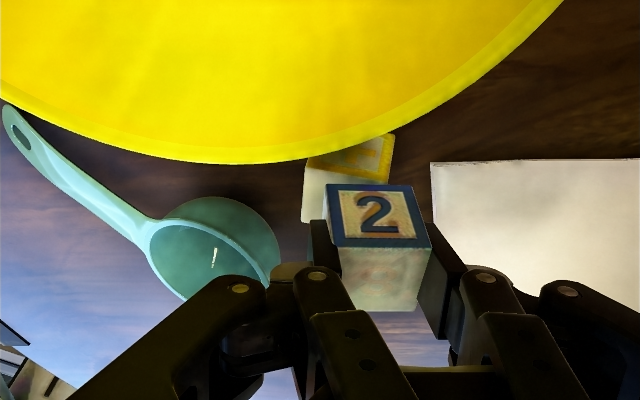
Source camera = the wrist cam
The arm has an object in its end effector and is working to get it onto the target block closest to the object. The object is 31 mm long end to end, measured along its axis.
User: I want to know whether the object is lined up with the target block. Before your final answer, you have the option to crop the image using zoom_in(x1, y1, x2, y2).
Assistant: zoom_in(240, 90, 500, 350)
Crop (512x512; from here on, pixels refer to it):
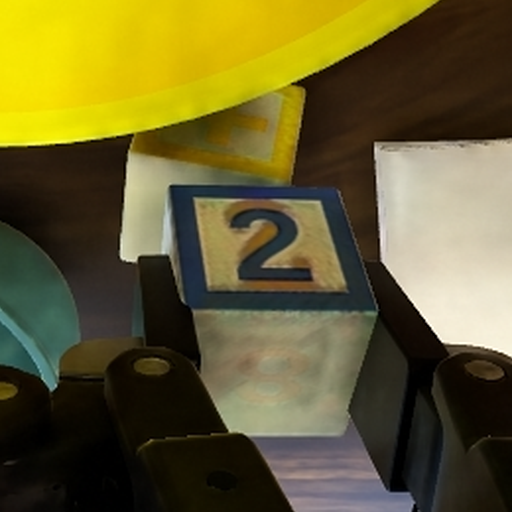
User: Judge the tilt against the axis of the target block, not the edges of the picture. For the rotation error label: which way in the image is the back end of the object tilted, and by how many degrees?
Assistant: Right, 14°
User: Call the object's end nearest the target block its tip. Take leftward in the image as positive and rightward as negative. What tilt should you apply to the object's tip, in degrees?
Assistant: -14°
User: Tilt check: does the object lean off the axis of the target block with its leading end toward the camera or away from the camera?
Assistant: away
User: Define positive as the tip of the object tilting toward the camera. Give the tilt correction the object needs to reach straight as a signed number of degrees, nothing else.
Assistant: 6
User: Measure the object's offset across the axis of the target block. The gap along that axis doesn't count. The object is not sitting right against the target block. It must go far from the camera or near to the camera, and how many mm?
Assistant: Far from the camera, by 2 mm.
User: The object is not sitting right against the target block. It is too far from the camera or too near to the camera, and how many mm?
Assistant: Too near to the camera, by 2 mm.
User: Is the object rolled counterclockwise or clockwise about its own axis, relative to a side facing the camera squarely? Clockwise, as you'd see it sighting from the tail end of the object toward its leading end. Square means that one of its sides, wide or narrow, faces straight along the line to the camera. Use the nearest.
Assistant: clockwise
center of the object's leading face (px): (243,248)
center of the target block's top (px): (199,224)
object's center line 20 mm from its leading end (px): (258,329)
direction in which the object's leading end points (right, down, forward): [-0.06, -0.64, 0.76]
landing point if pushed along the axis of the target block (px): (247,225)
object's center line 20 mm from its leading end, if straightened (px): (227,334)
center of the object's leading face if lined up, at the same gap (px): (193,247)
